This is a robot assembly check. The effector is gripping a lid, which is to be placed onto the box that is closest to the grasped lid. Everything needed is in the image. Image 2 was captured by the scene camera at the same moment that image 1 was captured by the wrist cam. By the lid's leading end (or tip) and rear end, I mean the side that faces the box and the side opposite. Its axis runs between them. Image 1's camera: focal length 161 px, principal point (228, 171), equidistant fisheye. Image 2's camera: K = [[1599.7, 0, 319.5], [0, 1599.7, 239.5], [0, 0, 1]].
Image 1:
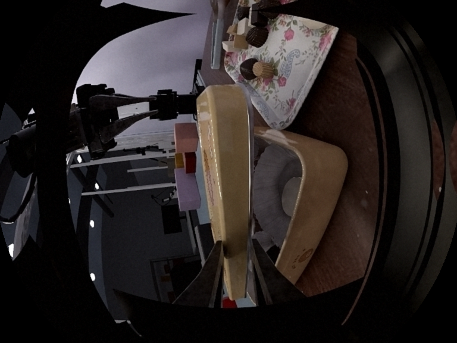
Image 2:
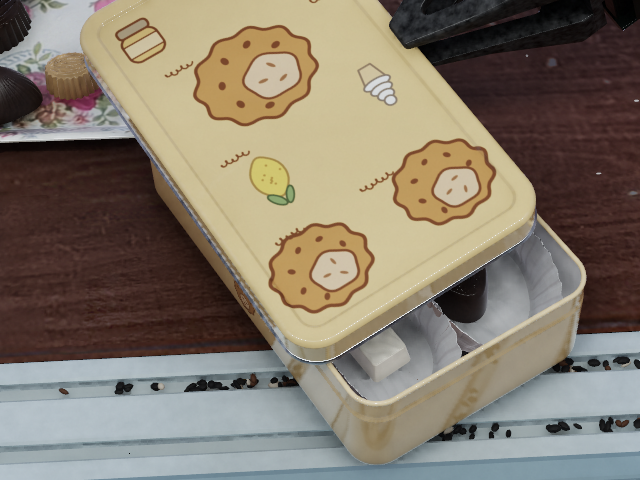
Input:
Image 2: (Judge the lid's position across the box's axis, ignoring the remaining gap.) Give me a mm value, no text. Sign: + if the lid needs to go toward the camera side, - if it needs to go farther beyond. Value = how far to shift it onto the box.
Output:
20.7

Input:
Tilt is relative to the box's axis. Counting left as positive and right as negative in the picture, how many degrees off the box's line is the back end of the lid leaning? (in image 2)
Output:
3°

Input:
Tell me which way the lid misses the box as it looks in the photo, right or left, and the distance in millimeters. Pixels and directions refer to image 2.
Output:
Left, 22.1 millimeters

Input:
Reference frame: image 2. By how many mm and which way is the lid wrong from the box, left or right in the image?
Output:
22.1 mm left

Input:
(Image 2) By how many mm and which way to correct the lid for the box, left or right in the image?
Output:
22.1 mm right

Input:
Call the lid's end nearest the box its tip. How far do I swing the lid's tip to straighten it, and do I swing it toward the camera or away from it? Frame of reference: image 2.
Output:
8°, toward the camera
